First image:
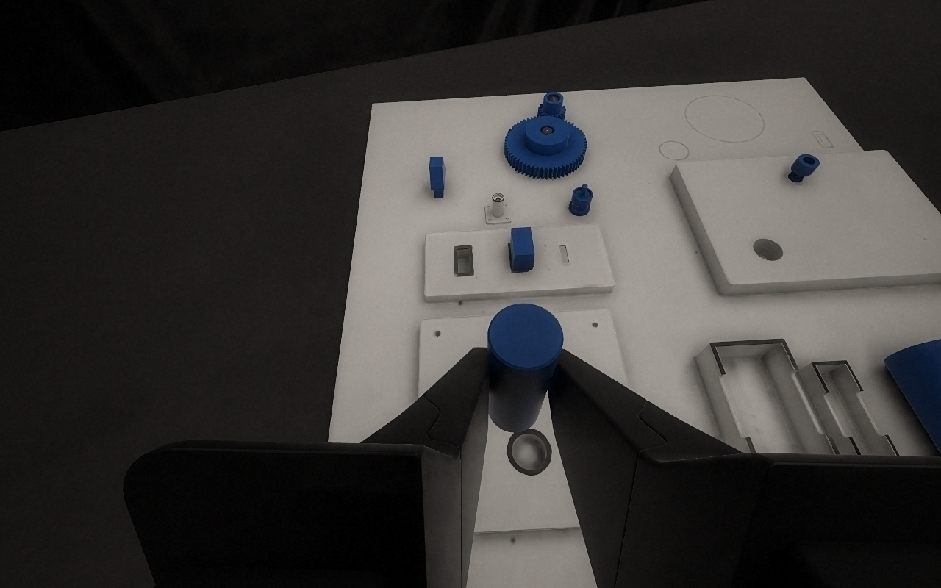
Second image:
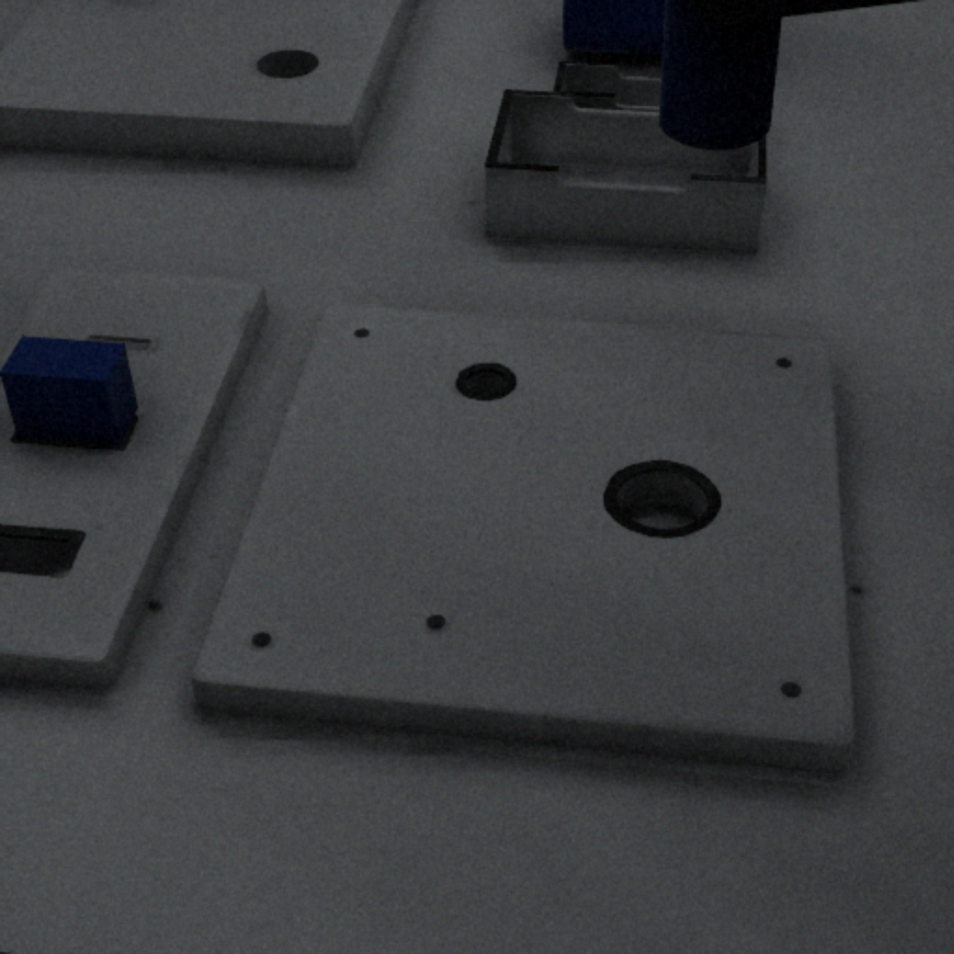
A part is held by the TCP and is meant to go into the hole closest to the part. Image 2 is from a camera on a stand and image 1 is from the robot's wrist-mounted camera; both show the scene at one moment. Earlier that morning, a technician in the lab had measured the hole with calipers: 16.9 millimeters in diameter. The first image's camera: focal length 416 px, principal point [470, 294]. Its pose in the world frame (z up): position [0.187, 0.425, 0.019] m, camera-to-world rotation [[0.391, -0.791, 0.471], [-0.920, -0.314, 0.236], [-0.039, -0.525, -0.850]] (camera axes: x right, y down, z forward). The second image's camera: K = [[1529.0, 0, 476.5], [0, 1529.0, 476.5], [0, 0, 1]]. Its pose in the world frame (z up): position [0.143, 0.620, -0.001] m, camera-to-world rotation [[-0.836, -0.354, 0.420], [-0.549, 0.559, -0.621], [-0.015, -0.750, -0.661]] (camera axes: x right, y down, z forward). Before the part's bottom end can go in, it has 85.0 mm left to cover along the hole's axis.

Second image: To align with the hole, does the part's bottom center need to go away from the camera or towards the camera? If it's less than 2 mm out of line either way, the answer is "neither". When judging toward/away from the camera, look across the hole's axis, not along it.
Away
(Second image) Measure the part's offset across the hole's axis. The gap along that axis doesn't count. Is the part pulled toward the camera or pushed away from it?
pulled
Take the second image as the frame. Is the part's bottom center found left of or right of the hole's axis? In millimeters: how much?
Right, 3 mm
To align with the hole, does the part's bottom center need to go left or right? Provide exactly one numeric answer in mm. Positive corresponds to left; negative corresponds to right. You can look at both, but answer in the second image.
3
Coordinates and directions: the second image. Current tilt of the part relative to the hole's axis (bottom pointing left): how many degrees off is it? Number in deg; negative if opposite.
-1
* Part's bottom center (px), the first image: [513, 406]
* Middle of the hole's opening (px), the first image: [529, 451]
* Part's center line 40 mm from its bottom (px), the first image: [521, 353]
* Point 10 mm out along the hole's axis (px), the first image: [531, 446]
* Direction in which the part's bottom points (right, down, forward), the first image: [0.04, 0.54, 0.84]
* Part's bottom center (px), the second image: [714, 125]
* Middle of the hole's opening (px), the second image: [662, 497]
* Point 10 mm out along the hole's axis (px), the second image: [665, 457]
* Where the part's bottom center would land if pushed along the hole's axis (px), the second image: [673, 543]
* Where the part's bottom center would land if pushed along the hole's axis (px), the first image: [504, 458]
